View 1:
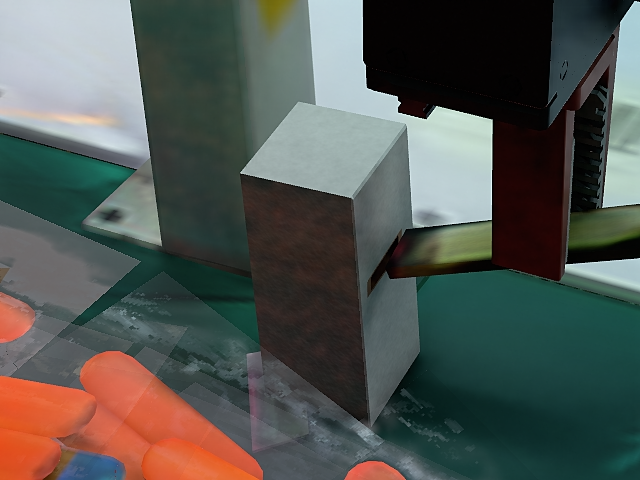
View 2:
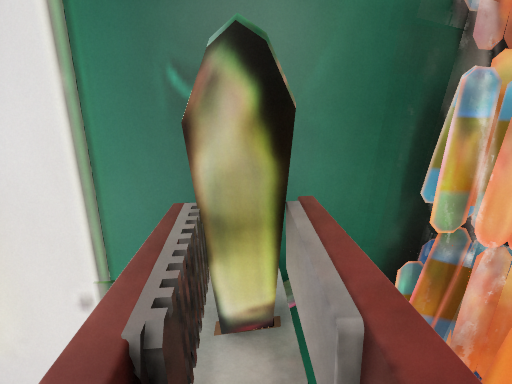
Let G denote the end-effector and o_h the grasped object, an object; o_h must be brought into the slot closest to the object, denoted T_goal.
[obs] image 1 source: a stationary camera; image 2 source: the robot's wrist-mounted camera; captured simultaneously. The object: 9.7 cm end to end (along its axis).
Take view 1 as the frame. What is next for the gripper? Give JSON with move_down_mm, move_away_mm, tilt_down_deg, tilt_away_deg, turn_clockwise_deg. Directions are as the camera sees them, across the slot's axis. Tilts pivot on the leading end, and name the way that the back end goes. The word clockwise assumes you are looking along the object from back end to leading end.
{"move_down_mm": 3.1, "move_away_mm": 2.3, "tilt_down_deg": 16, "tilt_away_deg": 14, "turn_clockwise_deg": 0}
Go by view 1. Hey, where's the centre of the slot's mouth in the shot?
(384, 262)
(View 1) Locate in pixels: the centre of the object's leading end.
(396, 254)
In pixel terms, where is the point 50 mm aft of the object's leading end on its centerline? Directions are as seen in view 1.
(553, 237)
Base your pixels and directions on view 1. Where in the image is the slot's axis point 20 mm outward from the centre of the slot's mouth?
(450, 277)
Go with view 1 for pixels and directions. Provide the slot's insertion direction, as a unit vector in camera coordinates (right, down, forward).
[-0.90, -0.21, 0.38]
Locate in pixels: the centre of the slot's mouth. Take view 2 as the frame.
(248, 325)
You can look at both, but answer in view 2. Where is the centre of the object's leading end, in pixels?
(247, 325)
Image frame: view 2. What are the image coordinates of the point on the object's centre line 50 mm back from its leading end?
(241, 230)
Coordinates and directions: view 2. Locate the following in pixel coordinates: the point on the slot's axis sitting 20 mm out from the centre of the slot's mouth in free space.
(245, 279)
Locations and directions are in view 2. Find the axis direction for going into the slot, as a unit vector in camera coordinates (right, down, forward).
[0.04, 0.93, 0.36]
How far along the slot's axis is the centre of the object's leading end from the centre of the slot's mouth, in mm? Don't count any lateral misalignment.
4 mm
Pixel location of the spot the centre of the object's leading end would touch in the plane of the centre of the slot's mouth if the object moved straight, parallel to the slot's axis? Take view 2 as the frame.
(248, 333)
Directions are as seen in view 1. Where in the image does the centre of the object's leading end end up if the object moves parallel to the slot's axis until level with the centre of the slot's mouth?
(384, 251)
